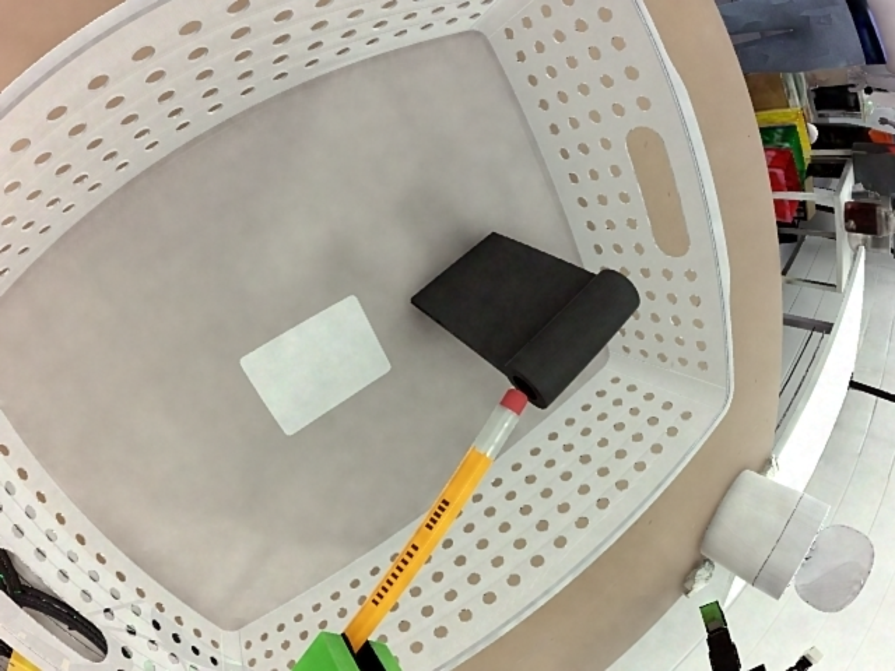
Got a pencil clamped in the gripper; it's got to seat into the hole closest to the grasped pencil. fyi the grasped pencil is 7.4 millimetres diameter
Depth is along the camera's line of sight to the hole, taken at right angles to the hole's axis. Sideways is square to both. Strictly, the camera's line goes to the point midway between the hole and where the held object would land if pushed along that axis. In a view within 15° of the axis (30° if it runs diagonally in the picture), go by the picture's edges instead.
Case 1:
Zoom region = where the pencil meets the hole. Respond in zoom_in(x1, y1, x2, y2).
zoom_in(420, 340, 560, 480)
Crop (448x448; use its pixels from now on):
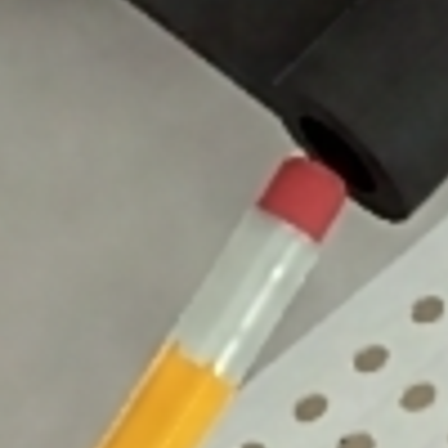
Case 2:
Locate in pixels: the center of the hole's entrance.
[336, 154]
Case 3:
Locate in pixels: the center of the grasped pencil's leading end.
[321, 170]
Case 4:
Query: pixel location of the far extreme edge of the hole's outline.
[327, 164]
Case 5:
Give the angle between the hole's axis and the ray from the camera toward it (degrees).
74.7
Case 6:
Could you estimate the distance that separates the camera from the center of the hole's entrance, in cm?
11.8 cm
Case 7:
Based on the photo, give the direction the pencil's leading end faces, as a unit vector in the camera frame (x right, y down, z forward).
[0.54, -0.82, 0.21]
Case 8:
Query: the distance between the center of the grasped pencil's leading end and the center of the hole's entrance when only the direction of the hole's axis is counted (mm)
3.3
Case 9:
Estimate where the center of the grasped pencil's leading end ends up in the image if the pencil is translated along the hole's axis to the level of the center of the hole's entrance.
[347, 144]
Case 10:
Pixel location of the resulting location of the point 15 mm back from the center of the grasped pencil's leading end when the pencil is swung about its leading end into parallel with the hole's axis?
[197, 288]
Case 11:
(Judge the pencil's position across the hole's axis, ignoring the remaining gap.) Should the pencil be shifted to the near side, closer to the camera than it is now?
No
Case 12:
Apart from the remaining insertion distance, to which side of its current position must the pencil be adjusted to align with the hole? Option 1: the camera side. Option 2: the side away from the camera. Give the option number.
2
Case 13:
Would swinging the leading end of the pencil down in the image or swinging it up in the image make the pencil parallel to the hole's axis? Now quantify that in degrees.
14.5° down
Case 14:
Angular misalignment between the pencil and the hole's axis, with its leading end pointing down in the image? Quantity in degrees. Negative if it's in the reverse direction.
-14.5
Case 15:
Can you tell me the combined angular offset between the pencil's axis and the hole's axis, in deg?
14.9
